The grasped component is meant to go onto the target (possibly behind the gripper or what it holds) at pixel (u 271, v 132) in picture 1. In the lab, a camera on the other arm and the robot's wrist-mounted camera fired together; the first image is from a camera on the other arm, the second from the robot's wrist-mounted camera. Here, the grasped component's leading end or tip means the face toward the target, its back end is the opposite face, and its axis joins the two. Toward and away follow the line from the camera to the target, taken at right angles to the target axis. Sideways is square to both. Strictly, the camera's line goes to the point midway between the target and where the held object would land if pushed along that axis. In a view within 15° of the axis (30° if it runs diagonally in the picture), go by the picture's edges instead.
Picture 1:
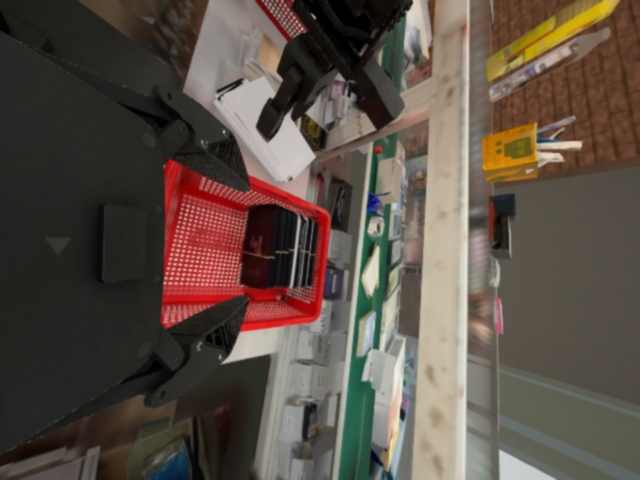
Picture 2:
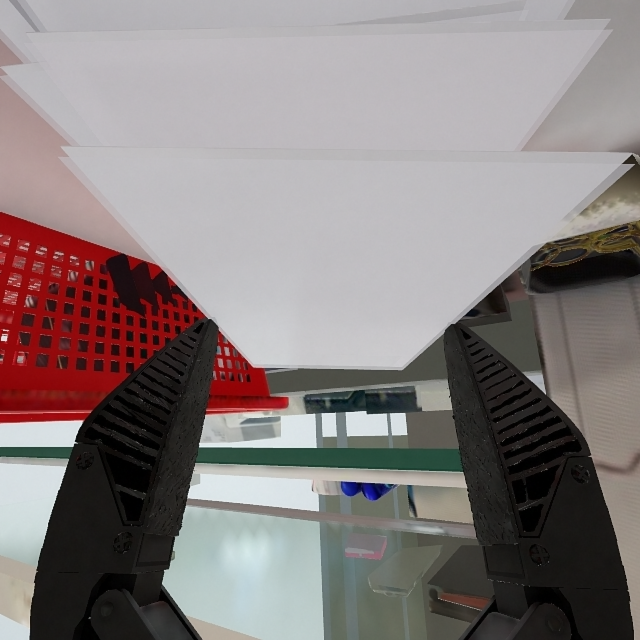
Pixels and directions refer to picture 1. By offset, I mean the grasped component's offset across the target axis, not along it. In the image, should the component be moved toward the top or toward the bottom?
Top
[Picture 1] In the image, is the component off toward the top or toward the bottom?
Bottom
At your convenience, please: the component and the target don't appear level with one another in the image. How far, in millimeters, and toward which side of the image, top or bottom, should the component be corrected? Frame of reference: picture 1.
Toward the top, 6 mm
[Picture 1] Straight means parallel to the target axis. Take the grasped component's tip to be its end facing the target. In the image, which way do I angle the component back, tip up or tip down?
Tip up
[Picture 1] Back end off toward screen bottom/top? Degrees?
Toward screen top, 3°
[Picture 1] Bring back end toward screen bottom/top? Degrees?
Toward screen bottom, 3°
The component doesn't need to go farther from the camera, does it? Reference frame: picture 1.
No, it doesn't.
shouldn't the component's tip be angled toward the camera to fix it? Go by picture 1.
yes
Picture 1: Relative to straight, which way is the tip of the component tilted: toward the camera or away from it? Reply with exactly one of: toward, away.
away
